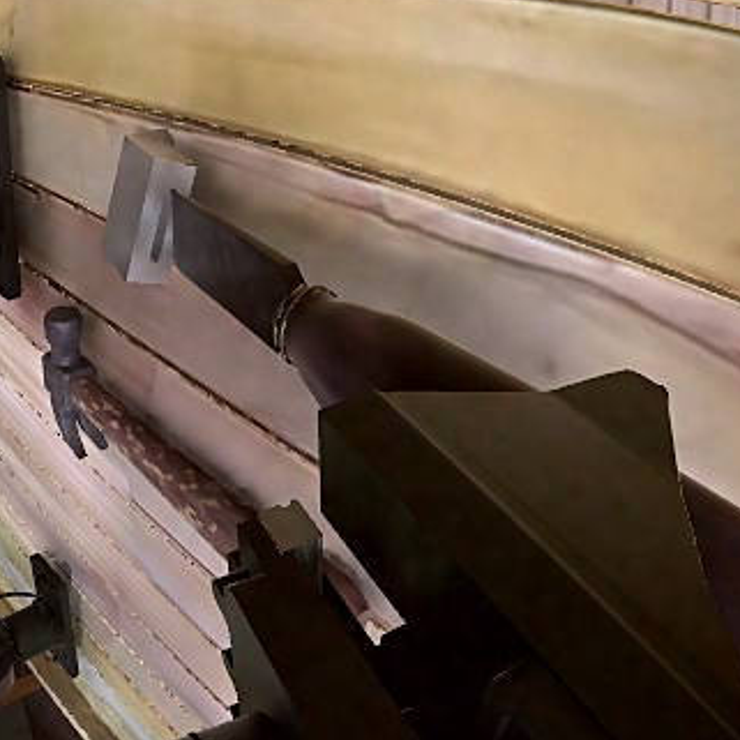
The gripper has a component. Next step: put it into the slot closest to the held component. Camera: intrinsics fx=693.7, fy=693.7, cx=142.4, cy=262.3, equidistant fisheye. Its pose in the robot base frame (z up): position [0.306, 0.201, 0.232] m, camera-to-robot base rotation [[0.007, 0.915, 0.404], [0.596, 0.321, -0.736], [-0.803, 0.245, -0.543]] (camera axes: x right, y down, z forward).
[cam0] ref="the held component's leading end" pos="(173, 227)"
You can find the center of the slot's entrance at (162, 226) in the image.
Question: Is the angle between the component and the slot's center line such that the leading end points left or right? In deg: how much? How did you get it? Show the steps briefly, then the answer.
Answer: Leading end at (173, 227)
50 mm back along its center line: (218, 259)
If it were straight, that would be at (214, 268)
The difference has a component of 3.9 px right
At about 2.26 px/mm, that's 3.9 / 2.26 = 1.7 mm
Its rear end leans asin(1.7 / 50) = 2° that way, so its leading end points left
=> Left, 2°

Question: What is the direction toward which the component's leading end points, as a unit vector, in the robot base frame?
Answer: [0.07, -0.95, -0.30]

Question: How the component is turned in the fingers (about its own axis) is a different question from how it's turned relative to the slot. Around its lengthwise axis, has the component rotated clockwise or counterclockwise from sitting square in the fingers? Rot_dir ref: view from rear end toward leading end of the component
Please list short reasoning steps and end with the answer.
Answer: Across its leading end, its midline runs from (171, 189) to (174, 264)
Square in the fingers, that would run from (167, 190) to (178, 263)
So it's rolled about 7° clockwise
=> Clockwise

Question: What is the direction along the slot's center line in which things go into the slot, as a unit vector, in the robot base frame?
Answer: [0.00, -0.94, -0.33]

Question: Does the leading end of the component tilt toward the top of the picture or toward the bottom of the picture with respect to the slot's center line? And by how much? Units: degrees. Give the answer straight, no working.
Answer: Down, 4°

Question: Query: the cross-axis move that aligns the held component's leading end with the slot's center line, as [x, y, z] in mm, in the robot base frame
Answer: [0.2, -1.4, 4.1]

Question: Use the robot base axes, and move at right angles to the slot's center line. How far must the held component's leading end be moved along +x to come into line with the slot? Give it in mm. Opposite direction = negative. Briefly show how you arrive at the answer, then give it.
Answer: Move right ≈ -4.3 mm, along [0.01, 0.33, -0.94]
Move toward the bottom of the picture ≈ 0.3 mm, along [1.00, 0.00, 0.01]
x: -4.3 × 0.01 + 0.3 × 1.0 = 0.3 mm
=> 0.3

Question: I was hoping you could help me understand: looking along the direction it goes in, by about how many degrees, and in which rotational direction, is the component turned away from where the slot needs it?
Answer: 15° counterclockwise
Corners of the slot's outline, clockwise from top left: (166, 186), (176, 188), (157, 264), (148, 263)
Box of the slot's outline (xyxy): [148, 186, 176, 264]
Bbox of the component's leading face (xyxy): [171, 189, 175, 264]
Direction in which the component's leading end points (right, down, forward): [-0.33, -0.31, 0.89]
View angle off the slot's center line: 28°
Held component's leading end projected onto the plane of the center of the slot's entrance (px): (170, 224)
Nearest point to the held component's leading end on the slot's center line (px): (164, 228)
